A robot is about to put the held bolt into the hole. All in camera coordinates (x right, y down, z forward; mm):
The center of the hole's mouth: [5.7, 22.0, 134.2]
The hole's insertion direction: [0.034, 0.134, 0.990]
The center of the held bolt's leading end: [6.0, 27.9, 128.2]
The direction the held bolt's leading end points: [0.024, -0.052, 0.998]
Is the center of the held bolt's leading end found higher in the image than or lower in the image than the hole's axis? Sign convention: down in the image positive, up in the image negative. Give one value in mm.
7
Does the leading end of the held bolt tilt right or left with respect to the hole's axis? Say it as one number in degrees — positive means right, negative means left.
-1
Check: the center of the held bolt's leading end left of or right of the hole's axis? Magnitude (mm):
0 mm
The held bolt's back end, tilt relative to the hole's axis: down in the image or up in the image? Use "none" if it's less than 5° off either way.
down
